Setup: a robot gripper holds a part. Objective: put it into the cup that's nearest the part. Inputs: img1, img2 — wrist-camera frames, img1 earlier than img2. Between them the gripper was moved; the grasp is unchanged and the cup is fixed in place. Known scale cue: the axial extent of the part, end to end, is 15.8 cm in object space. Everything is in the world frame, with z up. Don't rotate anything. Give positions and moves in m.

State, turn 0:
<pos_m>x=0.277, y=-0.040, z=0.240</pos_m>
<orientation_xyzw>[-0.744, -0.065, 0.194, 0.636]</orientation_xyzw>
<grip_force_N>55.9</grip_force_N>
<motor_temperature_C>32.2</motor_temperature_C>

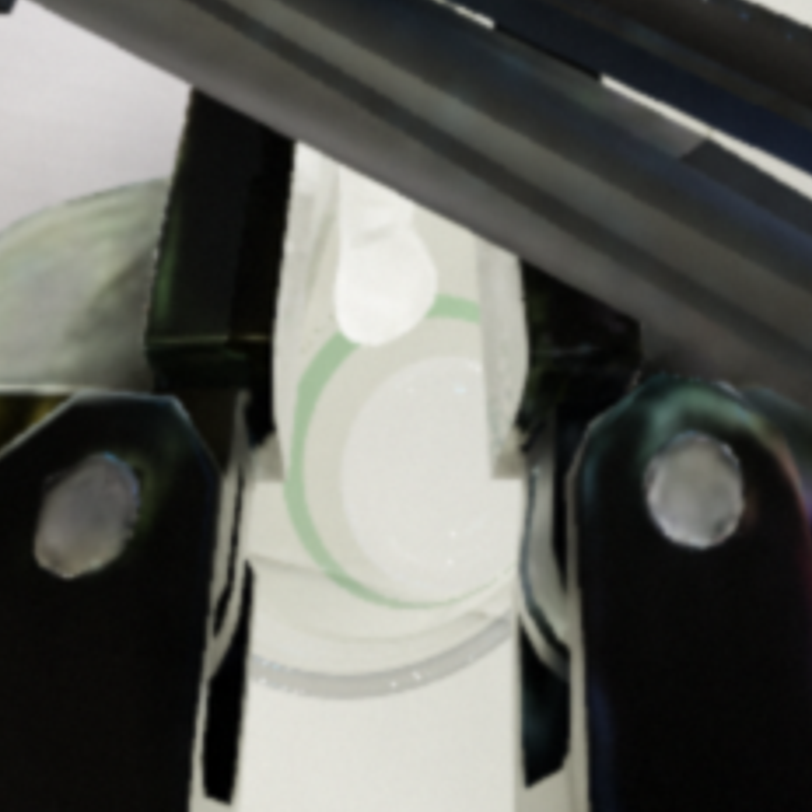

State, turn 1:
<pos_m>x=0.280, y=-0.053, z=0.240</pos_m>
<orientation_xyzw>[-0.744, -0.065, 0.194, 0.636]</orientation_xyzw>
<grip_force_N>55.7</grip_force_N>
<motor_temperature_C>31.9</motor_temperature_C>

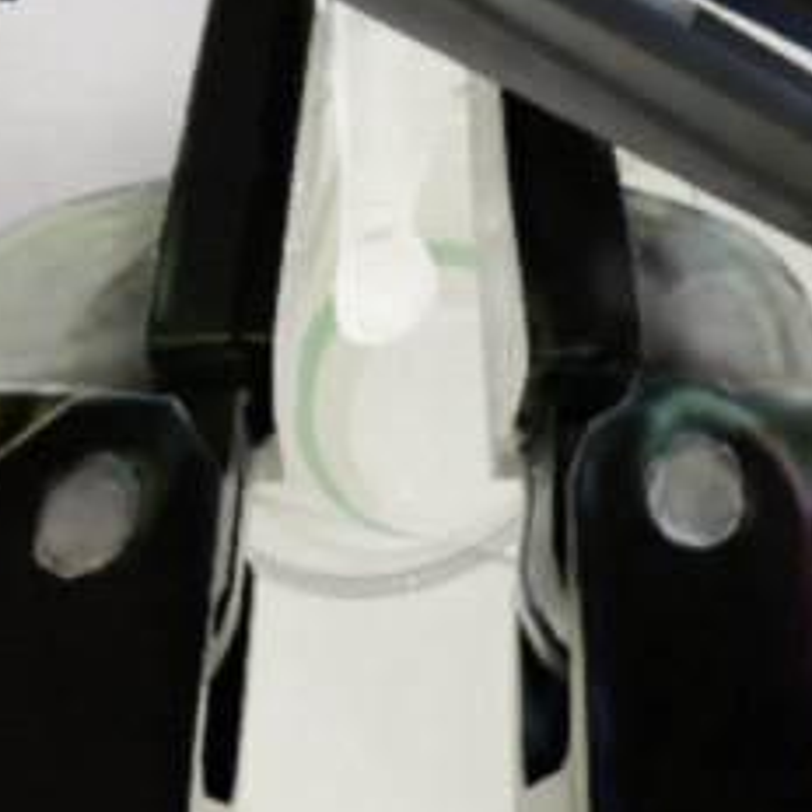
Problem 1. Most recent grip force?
55.7 N
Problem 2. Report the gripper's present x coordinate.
0.280
